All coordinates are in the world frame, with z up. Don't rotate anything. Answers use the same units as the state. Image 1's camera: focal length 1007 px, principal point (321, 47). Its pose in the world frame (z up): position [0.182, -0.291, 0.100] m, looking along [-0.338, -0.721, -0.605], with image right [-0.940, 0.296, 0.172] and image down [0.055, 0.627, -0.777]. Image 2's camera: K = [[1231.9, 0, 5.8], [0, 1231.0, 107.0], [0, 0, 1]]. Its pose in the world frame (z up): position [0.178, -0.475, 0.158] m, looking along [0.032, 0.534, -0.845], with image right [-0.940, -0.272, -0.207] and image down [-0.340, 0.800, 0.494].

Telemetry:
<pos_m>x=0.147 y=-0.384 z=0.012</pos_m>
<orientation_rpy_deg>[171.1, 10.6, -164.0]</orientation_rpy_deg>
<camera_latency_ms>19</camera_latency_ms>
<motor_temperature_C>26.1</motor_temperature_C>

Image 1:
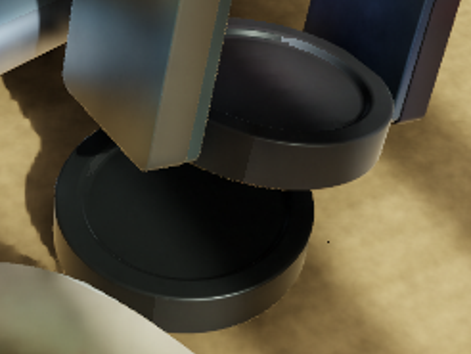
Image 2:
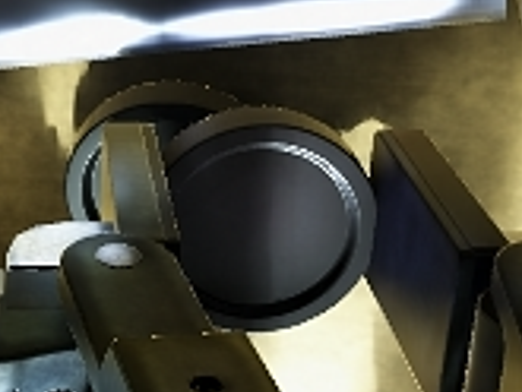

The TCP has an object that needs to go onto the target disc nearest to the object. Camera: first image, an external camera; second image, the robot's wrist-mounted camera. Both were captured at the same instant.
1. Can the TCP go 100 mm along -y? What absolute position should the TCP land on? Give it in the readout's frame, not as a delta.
x=0.147 y=-0.484 z=0.012
